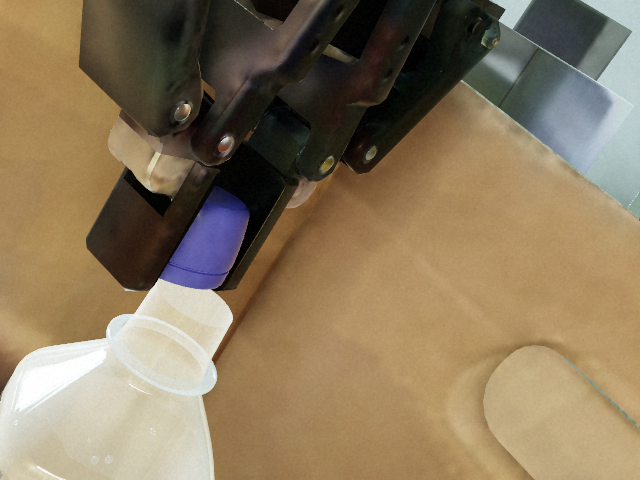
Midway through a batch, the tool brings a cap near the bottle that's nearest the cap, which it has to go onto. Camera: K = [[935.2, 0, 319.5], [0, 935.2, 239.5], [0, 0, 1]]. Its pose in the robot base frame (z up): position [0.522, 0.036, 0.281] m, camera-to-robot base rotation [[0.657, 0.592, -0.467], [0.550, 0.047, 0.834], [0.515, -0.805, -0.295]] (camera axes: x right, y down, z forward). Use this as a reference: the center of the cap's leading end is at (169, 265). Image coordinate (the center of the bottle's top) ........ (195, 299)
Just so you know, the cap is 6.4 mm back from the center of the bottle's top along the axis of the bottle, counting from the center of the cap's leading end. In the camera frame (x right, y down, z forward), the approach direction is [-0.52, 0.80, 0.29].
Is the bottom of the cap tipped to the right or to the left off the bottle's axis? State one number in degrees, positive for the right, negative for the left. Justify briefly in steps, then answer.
Bottom at (169, 265)
10 mm back along its center line: (183, 230)
If it were straight, that would be at (187, 234)
The difference has a component of 5.8 px to the left
At about 3.9 px/mm, that's 5.8 / 3.9 = 1.5 mm
Its upper end leans asin(1.5 / 10) = 9° that way, so its bottom points to the right
Final answer: 9

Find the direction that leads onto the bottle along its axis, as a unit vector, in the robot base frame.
[0.00, 0.00, -1.00]

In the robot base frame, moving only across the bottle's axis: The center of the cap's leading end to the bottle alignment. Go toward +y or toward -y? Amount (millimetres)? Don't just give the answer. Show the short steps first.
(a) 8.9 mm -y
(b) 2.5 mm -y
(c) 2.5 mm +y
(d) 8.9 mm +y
Move to the right ≈ 10.5 mm, along [0.82, 0.58, 0.00]
Move away from the viewer ≈ 3.4 mm, along [-0.58, 0.82, 0.00]
y: 10.5 × 0.58 + 3.4 × 0.82 = 8.9 mm
Final answer: d

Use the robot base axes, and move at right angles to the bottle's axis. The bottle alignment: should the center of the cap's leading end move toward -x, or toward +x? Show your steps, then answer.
Move to the right ≈ 10.5 mm, along [0.82, 0.58, 0.00]
Move away from the viewer ≈ 3.4 mm, along [-0.58, 0.82, 0.00]
x: 10.5 × 0.82 + 3.4 × -0.58 = 6.6 mm
Final answer: +x

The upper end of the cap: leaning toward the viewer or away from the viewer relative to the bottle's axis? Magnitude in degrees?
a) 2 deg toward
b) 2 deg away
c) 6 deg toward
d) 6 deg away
d

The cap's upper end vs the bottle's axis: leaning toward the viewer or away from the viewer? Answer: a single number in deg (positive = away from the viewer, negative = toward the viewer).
6

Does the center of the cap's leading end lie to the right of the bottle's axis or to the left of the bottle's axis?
Left

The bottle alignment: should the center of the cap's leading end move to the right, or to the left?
Right

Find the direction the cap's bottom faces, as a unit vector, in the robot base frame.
[0.18, 0.00, -0.98]

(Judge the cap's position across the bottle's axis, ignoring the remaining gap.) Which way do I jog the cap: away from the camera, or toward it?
away

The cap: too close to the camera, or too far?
Too close
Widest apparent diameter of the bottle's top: 86 px
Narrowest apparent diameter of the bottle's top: 35 px
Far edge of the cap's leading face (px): (179, 252)
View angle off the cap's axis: 73 deg
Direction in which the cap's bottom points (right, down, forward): [-0.39, 0.90, 0.21]
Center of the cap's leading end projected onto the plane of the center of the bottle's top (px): (158, 284)
